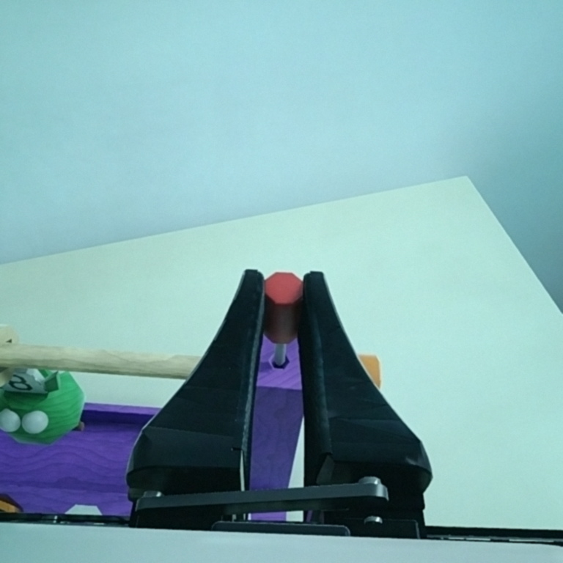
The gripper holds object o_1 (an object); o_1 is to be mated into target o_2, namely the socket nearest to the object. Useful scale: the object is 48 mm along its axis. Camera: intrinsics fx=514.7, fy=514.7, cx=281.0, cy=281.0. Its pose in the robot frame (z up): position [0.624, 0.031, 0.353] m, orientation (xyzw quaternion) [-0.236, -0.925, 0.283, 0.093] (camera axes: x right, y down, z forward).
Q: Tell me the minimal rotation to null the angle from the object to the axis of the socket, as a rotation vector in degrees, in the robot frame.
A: [-3, 1, 0]
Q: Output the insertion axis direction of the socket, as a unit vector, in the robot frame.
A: [0.00, 0.00, -1.00]
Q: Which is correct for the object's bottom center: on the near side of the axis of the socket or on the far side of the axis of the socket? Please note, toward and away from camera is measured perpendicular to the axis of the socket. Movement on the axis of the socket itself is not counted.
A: near side
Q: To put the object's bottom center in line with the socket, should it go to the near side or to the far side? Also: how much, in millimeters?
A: far side, 2 mm
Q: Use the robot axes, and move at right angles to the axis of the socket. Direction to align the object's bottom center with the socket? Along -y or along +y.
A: -y
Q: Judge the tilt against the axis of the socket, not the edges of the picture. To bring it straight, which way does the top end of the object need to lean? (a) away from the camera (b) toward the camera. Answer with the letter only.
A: b
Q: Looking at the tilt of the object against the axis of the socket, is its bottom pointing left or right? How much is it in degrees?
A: right, 1°
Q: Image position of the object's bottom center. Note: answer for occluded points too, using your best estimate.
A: (279, 363)
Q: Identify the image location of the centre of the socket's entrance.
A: (278, 360)
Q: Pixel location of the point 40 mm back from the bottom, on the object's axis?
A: (282, 301)
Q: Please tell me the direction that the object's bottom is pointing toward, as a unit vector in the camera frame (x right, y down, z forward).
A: [-0.03, 0.62, 0.79]
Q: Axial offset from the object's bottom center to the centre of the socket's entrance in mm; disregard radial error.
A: 2 mm
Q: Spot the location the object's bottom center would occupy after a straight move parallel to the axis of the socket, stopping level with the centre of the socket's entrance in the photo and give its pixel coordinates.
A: (279, 365)
